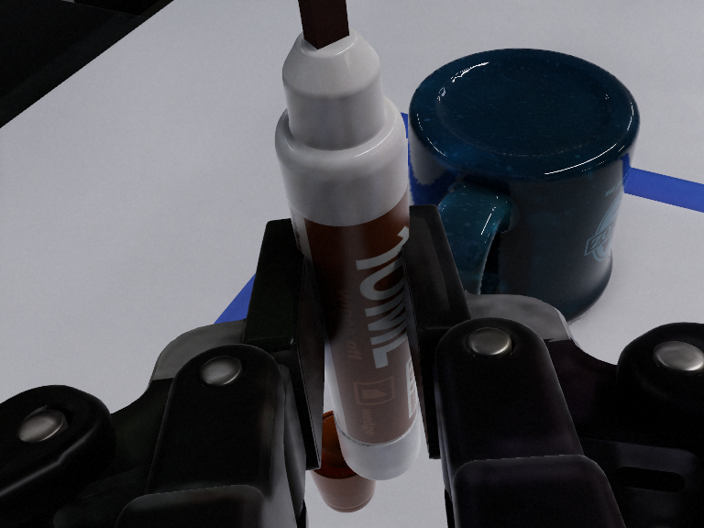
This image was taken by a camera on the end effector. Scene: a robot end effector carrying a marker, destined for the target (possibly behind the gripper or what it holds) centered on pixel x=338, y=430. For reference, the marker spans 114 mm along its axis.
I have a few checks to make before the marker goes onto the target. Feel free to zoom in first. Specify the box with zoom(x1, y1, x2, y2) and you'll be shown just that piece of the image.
zoom(220, 278, 470, 528)
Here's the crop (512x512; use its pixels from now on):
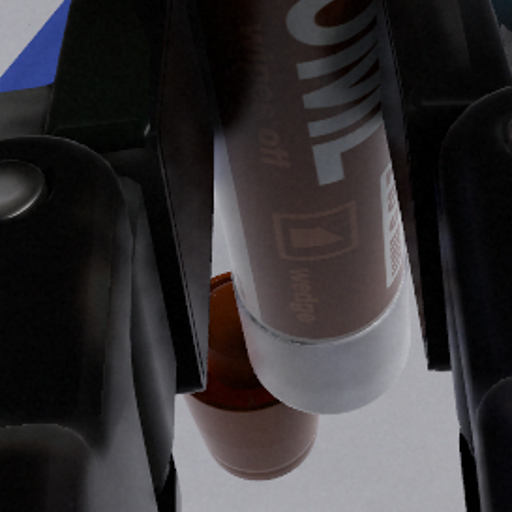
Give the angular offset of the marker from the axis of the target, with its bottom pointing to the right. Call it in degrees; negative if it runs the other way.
1
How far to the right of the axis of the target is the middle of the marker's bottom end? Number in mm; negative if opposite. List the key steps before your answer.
Bottom at [328, 338], target at [241, 312]
Gap along the axis ≈ 3.8 mm
Pushed straight on, it lands at [330, 356]
Its miss has a component of 82.2 px to the right
Scale that way ≈ 8.8 px/mm
Offset = 82.2 / 8.8 = 9.3 mm
Answer: 9.3
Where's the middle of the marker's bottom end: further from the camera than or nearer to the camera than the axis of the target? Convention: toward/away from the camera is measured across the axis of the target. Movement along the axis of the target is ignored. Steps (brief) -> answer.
Bottom at [328, 338], target at [241, 312]
Gap along the axis ≈ 3.8 mm
Pushed straight on, it lands at [330, 356]
Its miss has a component of 55.2 px nearer to the camera
Scale that way ≈ 7.8 px/mm
Offset = 55.2 / 7.8 = 7.1 mm
Answer: nearer
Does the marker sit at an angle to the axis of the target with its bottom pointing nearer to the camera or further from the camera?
further
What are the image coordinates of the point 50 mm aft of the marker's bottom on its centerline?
[293, 69]
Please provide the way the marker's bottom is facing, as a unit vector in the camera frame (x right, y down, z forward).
[0.09, 0.64, 0.76]
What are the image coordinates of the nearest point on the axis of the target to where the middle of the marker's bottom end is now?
[238, 295]
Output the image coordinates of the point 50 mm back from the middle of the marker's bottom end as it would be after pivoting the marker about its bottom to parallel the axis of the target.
[300, 39]
